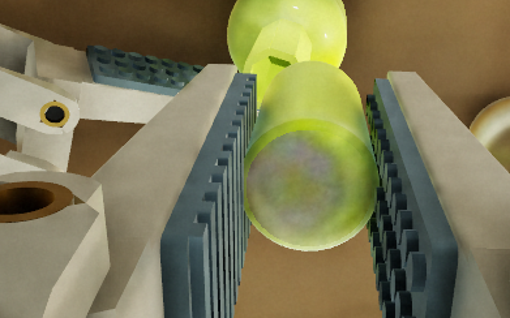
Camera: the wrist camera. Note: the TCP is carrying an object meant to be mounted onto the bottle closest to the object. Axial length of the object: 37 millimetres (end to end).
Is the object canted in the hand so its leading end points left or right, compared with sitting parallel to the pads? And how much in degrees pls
0°
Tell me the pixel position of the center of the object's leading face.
(312, 108)
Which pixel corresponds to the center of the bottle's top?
(273, 81)
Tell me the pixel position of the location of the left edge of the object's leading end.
(262, 109)
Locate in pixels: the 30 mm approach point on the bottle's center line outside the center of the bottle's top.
(258, 130)
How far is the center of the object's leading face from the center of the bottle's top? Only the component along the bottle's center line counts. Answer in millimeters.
Unclear from nearly end-on: about 6 to 21 mm. A look from the side would help.
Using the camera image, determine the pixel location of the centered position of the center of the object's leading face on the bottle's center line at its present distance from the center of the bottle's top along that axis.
(265, 106)
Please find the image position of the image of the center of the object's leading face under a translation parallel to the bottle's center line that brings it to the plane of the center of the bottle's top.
(314, 84)
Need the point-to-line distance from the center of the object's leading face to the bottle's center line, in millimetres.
7.8 mm
